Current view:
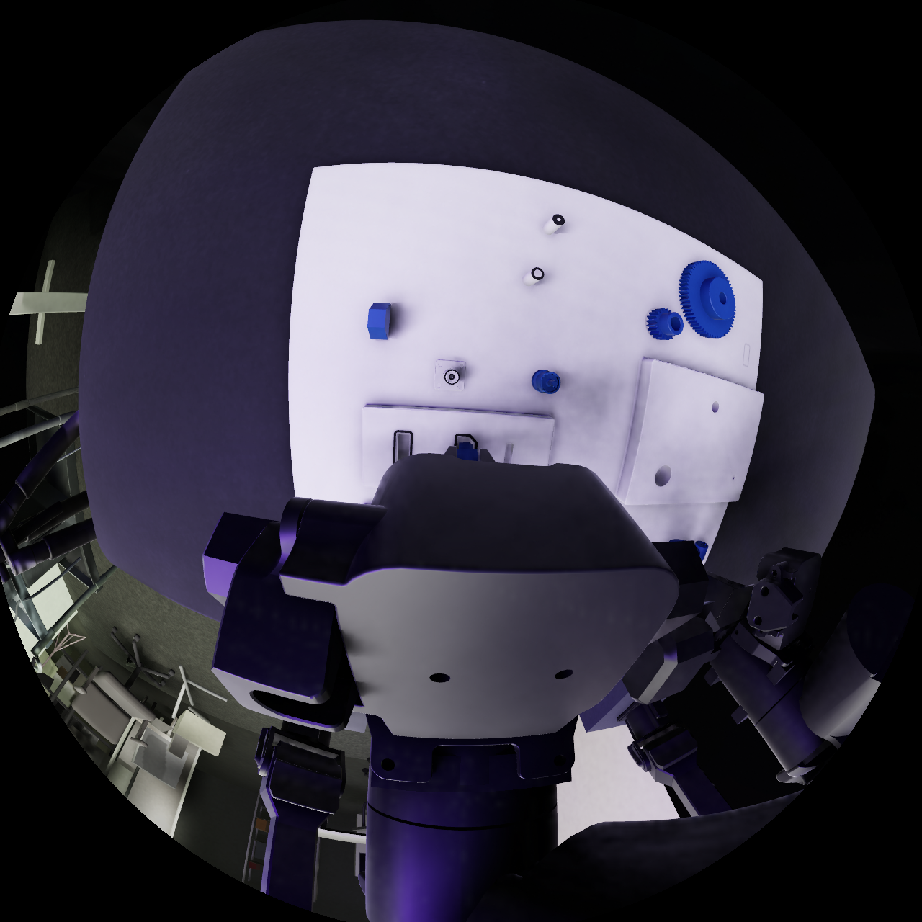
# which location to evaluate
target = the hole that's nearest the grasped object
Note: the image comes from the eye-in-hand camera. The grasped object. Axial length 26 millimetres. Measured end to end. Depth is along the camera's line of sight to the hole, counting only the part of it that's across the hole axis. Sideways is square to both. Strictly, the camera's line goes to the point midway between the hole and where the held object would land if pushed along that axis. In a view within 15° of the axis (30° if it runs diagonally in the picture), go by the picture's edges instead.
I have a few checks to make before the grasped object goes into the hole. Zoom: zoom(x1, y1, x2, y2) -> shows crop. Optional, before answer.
zoom(430, 390, 530, 490)
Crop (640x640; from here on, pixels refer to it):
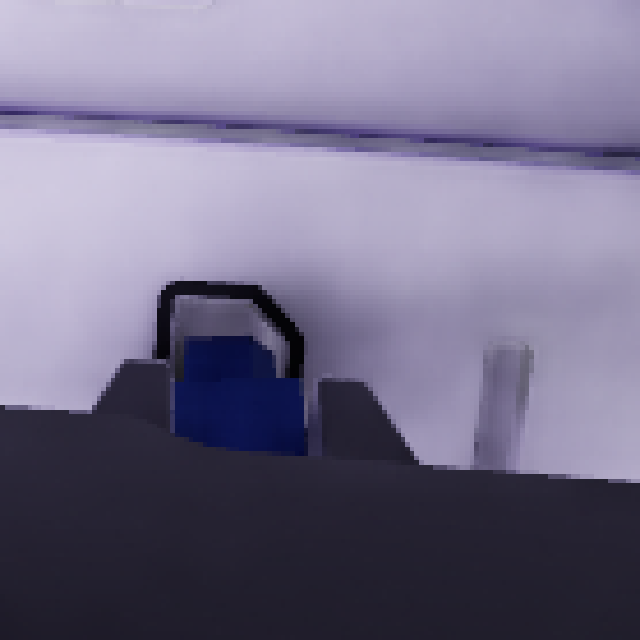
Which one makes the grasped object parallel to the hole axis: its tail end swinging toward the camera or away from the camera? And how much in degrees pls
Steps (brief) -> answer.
Leading end at (232, 412)
10 mm back along its center line: (234, 477)
If it were straight, that would be at (245, 445)
The difference has a component of 27.1 px away from the camera
At about 10.79 px/mm, that's 27.1 / 10.79 = 2.5 mm
Its tail end leans asin(2.5 / 10) = 14° that way, so its leading end points toward the camera
=> Toward, 14°
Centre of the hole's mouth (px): (225, 400)
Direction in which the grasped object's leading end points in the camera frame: [0.00, -0.59, 0.81]
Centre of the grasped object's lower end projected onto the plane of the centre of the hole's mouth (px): (226, 397)
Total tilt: 19°
